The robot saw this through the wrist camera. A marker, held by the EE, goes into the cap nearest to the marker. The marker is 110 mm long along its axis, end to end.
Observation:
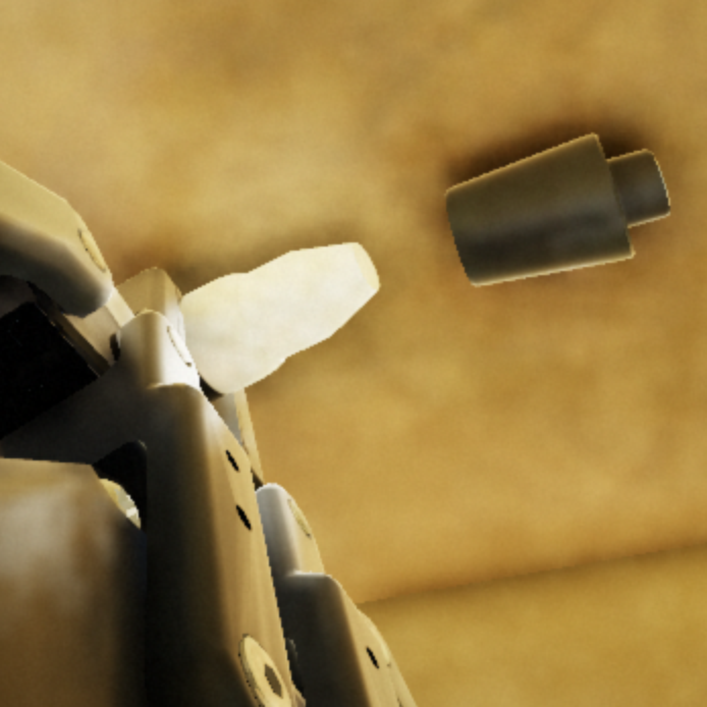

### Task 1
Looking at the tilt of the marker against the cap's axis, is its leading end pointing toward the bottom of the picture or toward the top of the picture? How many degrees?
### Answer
up, 10°

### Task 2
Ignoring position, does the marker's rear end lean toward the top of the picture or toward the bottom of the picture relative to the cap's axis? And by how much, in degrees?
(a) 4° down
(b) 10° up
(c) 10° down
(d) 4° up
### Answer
c

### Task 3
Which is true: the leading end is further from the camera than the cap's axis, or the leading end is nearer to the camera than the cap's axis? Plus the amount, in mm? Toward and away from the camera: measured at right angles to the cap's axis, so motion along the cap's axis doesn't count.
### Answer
Unclear from this view: probably between 7.0 mm nearer and 4.0 mm further. A closer look or another angle would help.
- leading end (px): [366, 266]
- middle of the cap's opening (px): [462, 237]
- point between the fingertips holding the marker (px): [147, 359]
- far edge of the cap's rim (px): [467, 235]
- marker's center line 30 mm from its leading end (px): [203, 346]
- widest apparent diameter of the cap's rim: 97 px
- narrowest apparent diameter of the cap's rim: 12 px
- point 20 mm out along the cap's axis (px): [339, 271]
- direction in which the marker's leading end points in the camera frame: [0.86, -0.46, -0.22]
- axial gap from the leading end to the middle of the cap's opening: 15.0 mm
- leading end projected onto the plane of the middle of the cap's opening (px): [460, 239]
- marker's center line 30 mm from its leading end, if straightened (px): [189, 315]
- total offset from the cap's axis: 2.4 mm
